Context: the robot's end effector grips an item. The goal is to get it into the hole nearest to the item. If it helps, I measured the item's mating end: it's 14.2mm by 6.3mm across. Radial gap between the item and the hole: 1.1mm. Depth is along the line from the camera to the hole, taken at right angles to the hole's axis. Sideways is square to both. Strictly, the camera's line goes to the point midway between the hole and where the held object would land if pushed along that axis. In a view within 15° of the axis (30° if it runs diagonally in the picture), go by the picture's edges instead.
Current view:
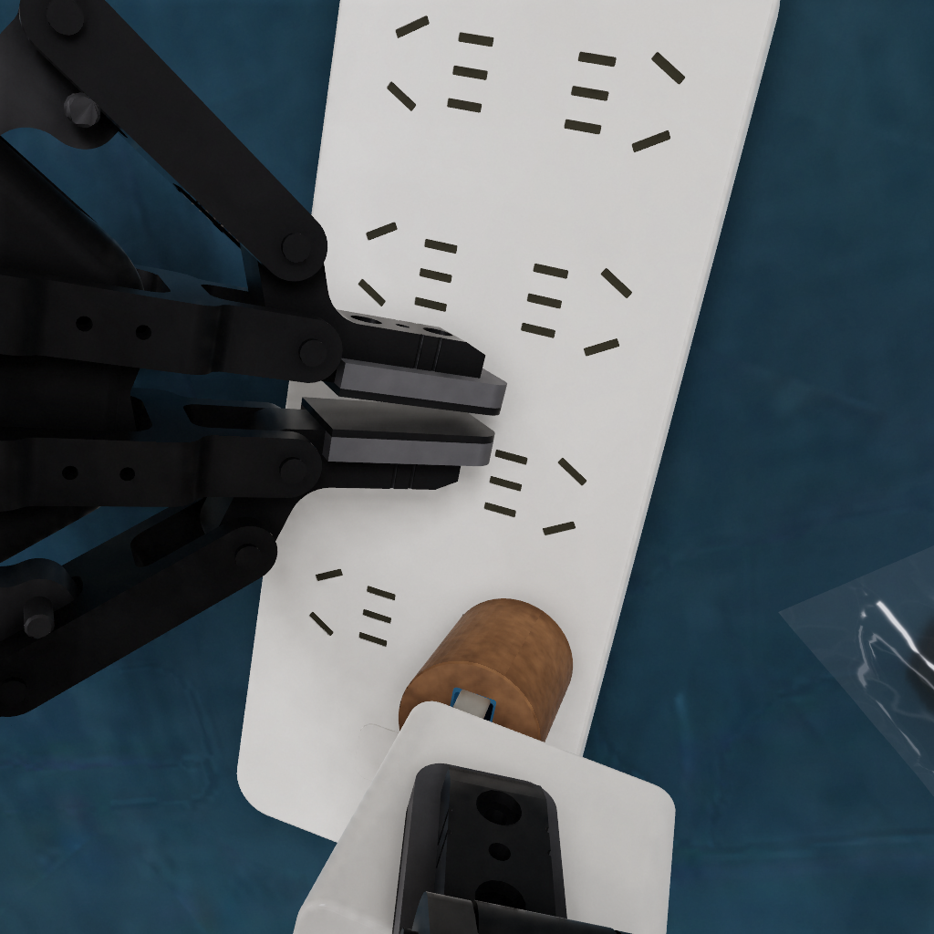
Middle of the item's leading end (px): (468,721)
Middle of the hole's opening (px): (467,731)
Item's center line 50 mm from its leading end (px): (384,906)
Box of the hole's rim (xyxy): [441, 691, 493, 771]
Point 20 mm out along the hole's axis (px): (435,784)
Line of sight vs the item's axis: 37.1 deg
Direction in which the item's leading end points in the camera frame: [0.26, -0.31, 0.91]
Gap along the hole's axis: 3 mm
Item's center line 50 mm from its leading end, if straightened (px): (372,881)
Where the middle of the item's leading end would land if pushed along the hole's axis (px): (472,713)
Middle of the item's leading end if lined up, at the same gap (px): (462,739)

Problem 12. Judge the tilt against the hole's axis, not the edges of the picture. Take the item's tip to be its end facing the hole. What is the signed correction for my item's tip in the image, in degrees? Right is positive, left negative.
4.1°

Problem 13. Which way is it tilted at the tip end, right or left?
left

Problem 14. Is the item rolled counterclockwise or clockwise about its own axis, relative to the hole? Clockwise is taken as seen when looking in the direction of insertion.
Clockwise

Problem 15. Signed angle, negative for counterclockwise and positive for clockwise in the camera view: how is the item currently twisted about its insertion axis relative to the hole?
4.5°

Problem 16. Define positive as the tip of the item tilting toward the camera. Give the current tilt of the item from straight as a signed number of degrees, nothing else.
3.2

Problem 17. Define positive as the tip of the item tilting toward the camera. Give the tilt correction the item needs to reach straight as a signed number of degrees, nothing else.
-3.2

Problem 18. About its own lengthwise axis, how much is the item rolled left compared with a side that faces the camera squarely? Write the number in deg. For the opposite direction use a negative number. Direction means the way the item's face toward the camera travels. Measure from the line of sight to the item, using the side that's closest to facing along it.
6.0

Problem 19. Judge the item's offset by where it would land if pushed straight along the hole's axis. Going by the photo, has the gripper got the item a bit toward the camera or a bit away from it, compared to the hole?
A bit toward the camera, 4 mm.
